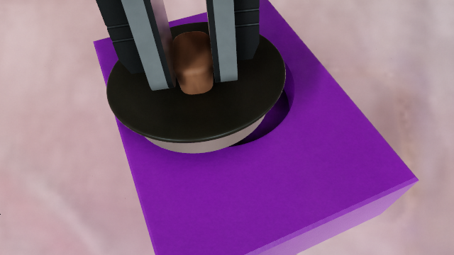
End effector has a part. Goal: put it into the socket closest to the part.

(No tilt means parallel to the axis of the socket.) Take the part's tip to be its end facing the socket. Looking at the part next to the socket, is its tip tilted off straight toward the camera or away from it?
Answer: Its tip is tilted off toward the camera.

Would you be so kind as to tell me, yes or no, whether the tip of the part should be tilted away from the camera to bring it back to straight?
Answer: Yes

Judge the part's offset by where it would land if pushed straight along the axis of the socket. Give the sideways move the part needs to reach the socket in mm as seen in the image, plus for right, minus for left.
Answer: +7 mm

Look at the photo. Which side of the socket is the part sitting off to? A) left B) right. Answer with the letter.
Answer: A

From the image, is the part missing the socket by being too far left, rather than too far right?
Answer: Yes

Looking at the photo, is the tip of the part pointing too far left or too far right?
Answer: It's pointing too far right.

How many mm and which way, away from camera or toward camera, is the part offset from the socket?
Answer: 12 mm toward the camera.

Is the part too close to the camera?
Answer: Yes.
